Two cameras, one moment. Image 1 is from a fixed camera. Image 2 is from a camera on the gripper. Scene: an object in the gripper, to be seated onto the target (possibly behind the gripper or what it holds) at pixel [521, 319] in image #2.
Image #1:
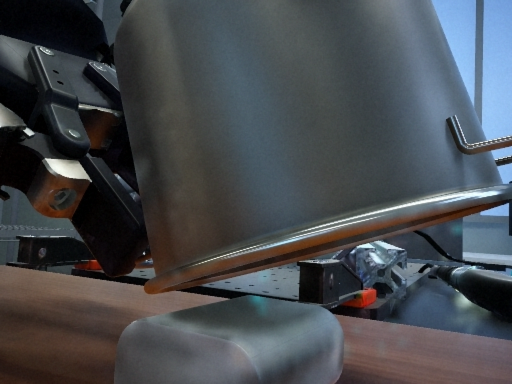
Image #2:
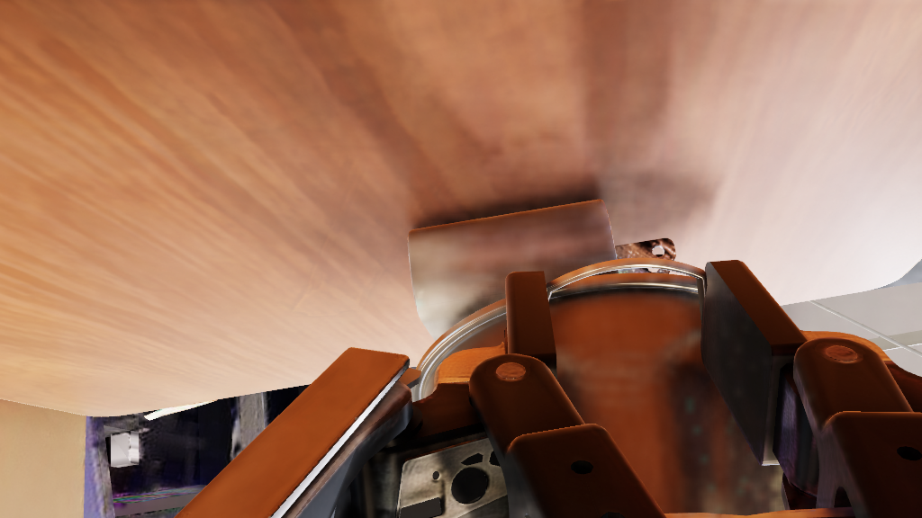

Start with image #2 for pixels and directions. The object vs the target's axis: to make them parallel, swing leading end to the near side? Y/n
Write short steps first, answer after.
If it were straight, the object would be seen about 81° from end-on
It's seen about 62° from end-on
Its rear end leans 81 - 62 = 19° to the near side, so its leading end points to the far side
=> Yes

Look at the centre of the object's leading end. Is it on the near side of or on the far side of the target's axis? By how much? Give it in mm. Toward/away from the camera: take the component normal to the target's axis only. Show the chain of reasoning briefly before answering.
Image #2: leading end at (598, 383), target at (521, 319)
Image #1: leading end at (324, 251), target at (242, 311)
Let g be the gap along the axis, d the offset away from image #2's camera, and s the offset to the right in image #2
s ≈ 16.4 mm
In image #2 it looks 19.1 mm out along the axis: 0.97 g + 0.24 d - 0.01 s = 19.1
In image #1 it looks 21.6 mm across the axis (right is positive): 0.86 d + 0.5 s = 21.6
Solving: g = 16.0 mm, d = 15.6 mm
=> 15.6 mm to the far side

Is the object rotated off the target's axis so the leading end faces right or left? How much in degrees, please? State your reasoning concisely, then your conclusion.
Leading end at (598, 383)
10 mm back along its center line: (604, 418)
If it were straight, that would be at (605, 422)
The difference has a component of 1.3 px left
At about 4.02 px/mm, that's 1.3 / 4.02 = 0.3 mm
Its rear end leans asin(0.3 / 10) = 2° that way, so its leading end points right
=> 2° right

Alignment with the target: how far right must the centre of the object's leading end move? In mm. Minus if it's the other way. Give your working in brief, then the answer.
Leading end at (598, 383), target at (521, 319)
Gap along the axis ≈ 16.0 mm
Pushed straight on, it lands at (587, 322)
Its miss has a component of 64.7 px right
Scale that way ≈ 3.95 px/mm
Offset = 64.7 / 3.95 = 16.4 mm
=> -16.4
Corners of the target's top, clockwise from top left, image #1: (129, 316), (242, 293), (331, 307), (241, 342)
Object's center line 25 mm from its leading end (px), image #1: (300, 166)
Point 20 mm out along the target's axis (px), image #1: (246, 233)
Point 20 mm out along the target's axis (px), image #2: (533, 399)
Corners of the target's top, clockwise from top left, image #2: (416, 319), (621, 287), (614, 318), (434, 346)
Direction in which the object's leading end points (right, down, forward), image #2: [-0.04, -0.80, 0.60]
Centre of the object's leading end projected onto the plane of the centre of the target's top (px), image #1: (321, 310)

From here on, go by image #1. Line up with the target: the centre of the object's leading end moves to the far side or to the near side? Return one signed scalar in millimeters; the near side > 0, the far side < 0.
8.5

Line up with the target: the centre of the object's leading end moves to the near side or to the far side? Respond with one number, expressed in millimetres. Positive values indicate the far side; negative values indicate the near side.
-8.5

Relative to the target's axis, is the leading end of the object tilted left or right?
Right

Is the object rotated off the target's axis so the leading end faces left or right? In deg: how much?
18° right
